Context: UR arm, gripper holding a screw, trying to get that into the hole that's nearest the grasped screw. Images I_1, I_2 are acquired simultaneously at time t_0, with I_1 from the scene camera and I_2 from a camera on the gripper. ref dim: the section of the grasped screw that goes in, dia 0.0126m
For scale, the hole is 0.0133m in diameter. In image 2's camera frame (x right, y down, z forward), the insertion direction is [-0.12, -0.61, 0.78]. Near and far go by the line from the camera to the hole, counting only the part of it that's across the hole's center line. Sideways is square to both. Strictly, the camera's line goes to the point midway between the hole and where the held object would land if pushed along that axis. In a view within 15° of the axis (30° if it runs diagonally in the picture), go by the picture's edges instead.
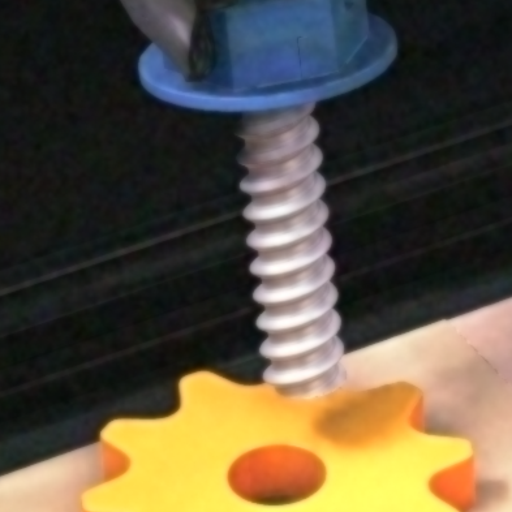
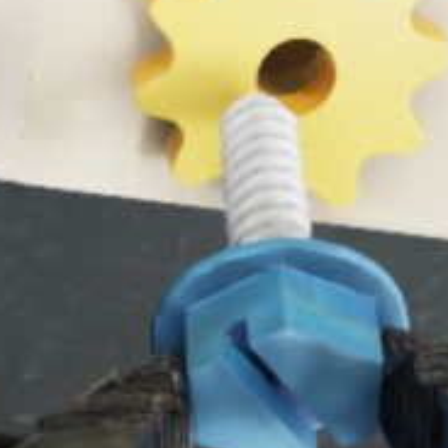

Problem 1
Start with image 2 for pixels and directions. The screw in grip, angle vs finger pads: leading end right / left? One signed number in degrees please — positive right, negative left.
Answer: 0
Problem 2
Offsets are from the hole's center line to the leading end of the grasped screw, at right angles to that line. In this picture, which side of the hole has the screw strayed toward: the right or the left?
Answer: It has strayed toward the left.
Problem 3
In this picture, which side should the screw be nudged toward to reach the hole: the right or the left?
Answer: It should be nudged toward the right.
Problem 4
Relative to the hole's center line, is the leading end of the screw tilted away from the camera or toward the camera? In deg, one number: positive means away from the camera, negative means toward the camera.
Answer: -9
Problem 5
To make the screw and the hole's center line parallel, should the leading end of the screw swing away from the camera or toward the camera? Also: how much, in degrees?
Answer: 9 deg away
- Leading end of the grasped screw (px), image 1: [308, 382]
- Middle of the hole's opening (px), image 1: [276, 474]
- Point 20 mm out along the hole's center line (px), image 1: [269, 355]
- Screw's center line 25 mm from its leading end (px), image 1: [288, 213]
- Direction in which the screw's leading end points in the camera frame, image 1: [0.11, 0.89, 0.43]
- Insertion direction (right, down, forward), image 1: [0.05, 0.79, 0.62]
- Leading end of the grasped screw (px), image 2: [253, 121]
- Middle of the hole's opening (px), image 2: [296, 78]
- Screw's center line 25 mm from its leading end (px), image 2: [263, 225]
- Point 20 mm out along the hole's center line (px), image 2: [320, 130]
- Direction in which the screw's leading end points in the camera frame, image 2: [-0.03, -0.76, 0.65]
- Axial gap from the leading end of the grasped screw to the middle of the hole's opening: 10 mm
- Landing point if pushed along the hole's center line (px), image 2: [245, 97]
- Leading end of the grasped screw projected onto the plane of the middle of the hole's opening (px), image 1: [311, 438]
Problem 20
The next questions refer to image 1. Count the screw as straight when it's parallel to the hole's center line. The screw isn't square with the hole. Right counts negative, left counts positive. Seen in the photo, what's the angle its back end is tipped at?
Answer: 3°
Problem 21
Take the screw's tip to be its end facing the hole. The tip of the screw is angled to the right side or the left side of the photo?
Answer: It is angled to the right side.
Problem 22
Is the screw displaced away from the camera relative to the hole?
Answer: Yes
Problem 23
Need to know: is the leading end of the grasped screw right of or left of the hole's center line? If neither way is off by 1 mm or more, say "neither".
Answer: Right
